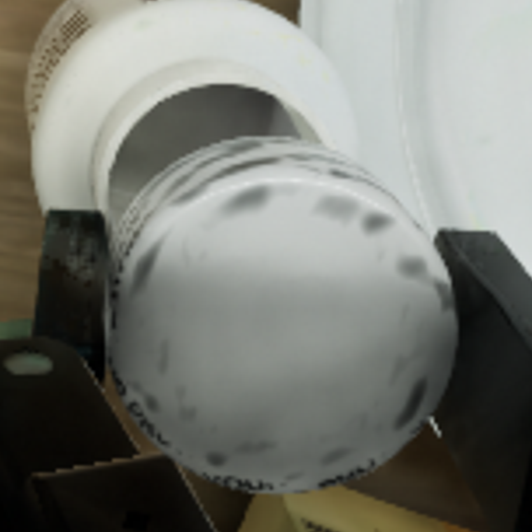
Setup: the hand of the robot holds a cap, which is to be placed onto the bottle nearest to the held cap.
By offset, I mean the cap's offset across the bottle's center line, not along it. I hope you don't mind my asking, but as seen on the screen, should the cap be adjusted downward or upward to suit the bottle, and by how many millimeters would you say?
Upward, 10.0 mm
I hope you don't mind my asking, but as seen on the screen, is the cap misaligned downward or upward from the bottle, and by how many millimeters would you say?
Downward, 10.0 mm
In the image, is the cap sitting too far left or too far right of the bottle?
Right
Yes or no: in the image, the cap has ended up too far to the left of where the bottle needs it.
No
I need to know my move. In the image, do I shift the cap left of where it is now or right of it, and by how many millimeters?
Left of it, 4.5 mm
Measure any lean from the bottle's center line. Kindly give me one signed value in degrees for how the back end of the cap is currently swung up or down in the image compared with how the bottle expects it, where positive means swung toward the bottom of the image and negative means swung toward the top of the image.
+2°
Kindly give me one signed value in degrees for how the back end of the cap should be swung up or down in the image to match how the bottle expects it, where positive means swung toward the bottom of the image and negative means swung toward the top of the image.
-2°
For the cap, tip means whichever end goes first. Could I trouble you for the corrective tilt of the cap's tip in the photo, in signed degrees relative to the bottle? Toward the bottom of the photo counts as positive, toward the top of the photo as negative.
+2°
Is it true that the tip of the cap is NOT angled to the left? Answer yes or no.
yes
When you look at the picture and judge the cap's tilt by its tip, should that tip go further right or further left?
The tip should go further left.
